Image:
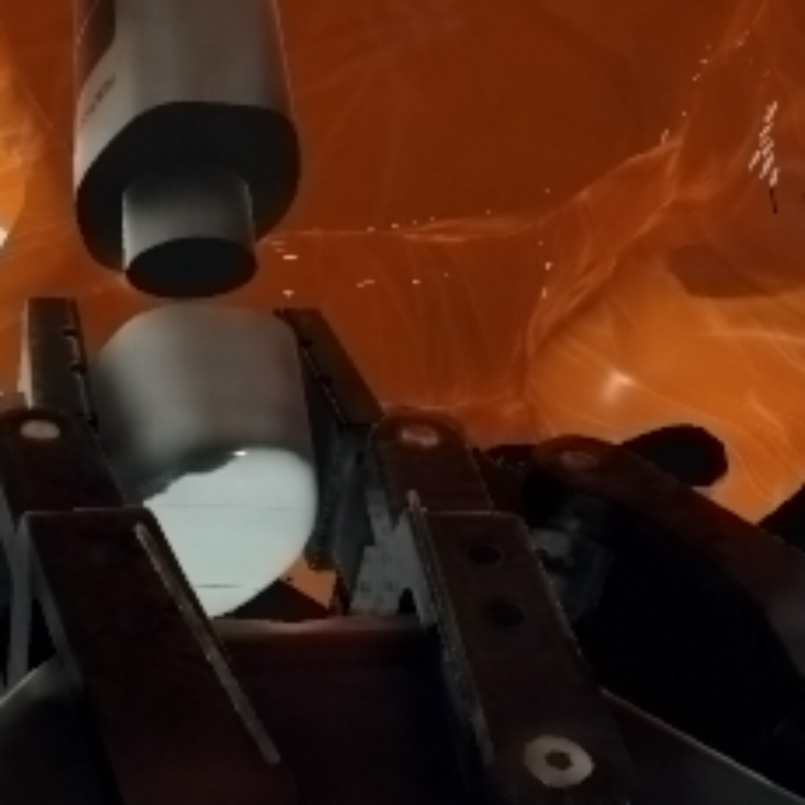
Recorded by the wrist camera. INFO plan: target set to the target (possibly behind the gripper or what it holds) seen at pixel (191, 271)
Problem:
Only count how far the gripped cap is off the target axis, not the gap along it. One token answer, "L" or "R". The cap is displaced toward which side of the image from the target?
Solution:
L

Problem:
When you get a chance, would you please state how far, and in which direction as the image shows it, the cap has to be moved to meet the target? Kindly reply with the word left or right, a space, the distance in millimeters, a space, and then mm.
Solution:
right 2.8 mm

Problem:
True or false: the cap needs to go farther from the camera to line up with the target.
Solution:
False

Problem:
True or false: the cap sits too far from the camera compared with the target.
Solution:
True

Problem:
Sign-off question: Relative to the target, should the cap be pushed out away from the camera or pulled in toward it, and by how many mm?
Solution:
In toward the camera, 8.0 mm

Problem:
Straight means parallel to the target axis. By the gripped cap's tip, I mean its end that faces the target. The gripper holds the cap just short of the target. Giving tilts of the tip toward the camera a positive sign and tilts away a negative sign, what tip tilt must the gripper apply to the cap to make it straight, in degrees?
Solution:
+13°

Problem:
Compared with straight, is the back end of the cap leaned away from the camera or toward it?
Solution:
Toward the camera

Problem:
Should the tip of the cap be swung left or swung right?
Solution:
It should be swung right.

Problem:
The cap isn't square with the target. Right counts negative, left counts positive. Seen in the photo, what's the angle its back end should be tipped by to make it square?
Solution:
2°
